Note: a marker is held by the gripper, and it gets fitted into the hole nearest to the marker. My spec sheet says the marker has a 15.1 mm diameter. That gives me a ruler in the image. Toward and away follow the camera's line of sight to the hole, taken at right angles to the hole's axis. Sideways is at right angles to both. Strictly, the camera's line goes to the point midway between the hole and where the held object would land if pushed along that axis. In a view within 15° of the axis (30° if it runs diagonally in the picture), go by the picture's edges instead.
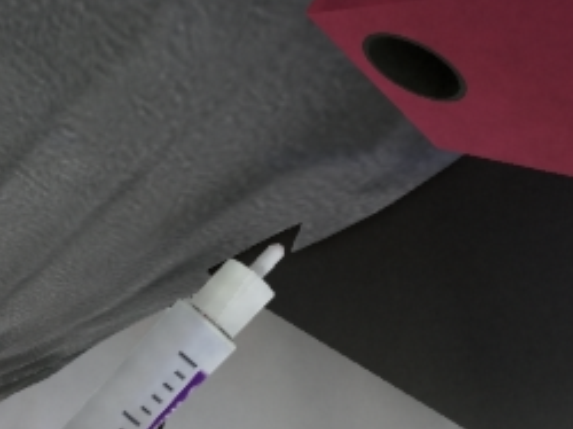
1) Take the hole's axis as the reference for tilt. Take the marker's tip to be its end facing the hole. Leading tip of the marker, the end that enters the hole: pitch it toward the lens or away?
Toward the lens

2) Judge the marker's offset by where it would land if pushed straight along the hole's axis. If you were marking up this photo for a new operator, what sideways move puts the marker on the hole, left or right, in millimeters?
Left, 2.6 mm

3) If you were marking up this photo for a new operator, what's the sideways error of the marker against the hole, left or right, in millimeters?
Right, 2.6 mm
